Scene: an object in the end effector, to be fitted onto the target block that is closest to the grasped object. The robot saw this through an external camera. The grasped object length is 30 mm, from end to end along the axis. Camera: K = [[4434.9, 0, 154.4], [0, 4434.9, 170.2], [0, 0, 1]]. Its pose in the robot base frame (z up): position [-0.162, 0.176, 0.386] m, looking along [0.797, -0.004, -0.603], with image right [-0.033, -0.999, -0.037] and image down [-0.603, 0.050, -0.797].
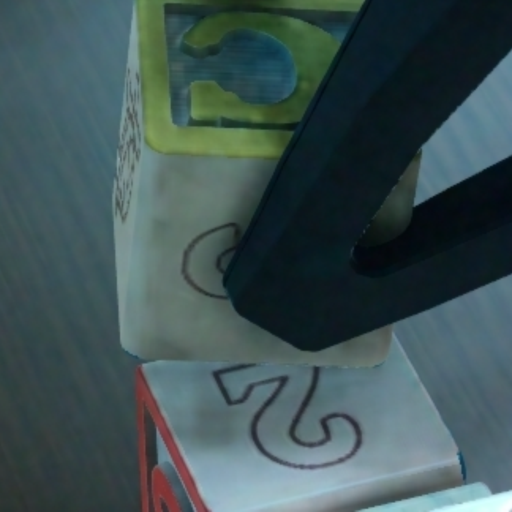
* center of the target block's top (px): [297, 407]
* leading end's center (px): [247, 278]
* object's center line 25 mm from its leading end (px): [271, 104]
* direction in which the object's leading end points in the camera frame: [-0.09, 0.78, 0.62]
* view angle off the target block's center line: 50°
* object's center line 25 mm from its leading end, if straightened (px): [242, 100]
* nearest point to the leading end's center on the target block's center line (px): [295, 315]
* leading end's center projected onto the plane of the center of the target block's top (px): [250, 370]

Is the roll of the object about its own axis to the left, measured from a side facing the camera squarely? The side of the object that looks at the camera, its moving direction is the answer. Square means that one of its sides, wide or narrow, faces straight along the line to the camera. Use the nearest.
no

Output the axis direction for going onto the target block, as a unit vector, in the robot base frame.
[0.00, 0.00, -1.00]

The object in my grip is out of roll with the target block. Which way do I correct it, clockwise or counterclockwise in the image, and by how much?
Counterclockwise, by 14°.

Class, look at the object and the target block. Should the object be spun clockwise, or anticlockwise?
anticlockwise

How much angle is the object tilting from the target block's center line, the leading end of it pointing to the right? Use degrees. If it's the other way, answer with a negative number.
-7

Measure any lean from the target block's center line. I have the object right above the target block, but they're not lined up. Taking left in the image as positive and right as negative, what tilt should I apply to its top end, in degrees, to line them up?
7°

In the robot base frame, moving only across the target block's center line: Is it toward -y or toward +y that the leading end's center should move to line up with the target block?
-y

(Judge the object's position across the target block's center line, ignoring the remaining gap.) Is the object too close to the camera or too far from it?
Too far

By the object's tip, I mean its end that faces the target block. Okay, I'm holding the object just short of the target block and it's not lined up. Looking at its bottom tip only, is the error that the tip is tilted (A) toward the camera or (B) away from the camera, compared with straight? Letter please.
B
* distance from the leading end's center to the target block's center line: 9 mm
